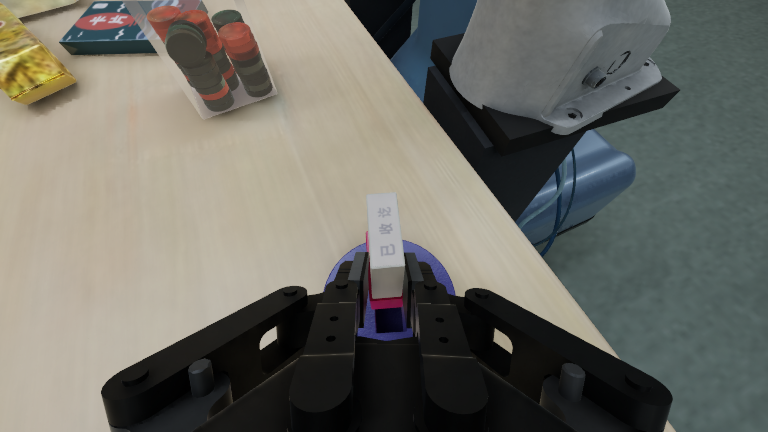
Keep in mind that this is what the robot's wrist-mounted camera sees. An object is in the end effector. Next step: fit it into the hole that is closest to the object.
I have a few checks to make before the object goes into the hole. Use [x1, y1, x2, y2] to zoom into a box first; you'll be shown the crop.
[260, 160, 470, 370]
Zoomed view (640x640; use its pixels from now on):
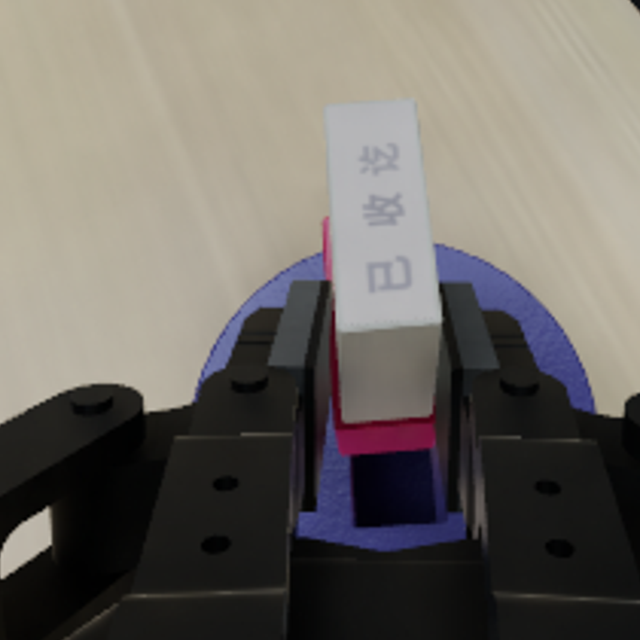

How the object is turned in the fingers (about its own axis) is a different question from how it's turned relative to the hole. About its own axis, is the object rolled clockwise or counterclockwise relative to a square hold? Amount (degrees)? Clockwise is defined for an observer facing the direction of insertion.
counterclockwise, 5°

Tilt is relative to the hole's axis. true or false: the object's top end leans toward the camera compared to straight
true

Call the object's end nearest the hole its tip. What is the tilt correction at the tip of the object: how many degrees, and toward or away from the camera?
2° toward the camera

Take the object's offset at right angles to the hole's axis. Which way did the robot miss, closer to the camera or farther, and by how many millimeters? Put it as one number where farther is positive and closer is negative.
+10 mm

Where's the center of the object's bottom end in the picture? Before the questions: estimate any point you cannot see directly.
(378, 351)

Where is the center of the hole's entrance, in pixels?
(393, 422)

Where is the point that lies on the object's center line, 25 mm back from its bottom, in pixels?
(378, 308)

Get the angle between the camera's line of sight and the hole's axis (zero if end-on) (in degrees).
14°

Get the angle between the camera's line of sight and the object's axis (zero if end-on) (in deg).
17°

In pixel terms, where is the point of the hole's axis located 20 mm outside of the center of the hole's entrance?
(395, 394)

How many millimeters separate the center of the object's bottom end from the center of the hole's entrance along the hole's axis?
Can't tell exactly from nearly end-on: probably 0 to 20 mm. A side view would help.

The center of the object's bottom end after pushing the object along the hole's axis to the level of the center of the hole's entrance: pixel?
(378, 374)

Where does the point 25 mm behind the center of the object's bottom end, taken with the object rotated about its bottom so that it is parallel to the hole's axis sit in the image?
(378, 303)
